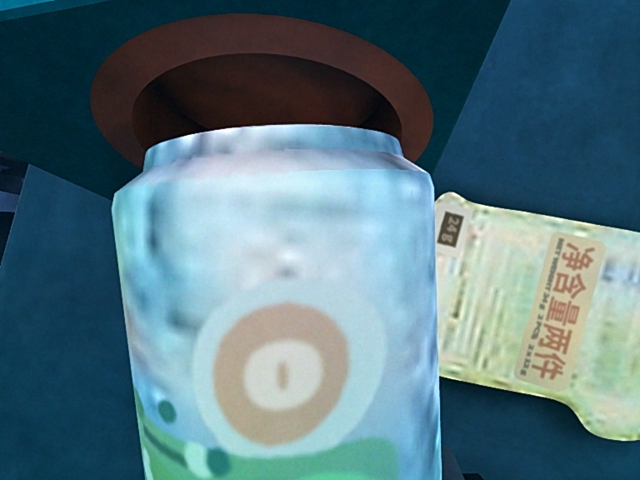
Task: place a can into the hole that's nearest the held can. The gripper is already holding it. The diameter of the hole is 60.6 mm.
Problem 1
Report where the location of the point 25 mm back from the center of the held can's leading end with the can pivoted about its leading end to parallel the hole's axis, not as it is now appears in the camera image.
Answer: (278, 286)
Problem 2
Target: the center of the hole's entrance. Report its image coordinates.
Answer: (274, 153)
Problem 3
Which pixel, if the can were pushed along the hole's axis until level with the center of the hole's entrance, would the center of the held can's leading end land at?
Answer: (278, 111)
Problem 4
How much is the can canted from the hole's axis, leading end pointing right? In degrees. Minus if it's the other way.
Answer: -5
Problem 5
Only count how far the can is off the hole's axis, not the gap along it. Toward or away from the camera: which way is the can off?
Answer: Toward the camera
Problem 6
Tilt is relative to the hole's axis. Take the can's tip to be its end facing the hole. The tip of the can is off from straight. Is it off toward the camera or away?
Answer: toward
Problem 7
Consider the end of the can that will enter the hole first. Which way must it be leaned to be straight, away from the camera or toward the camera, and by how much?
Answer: Away from the camera, 19°
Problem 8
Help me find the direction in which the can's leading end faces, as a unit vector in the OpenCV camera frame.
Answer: [-0.06, -0.99, -0.10]
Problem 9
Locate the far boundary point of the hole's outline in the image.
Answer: (274, 198)
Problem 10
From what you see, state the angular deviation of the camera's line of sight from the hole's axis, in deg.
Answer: 61
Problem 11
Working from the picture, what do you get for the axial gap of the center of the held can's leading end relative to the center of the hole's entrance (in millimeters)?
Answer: 9.1
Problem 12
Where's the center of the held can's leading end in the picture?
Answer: (278, 153)
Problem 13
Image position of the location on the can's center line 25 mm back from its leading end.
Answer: (288, 283)
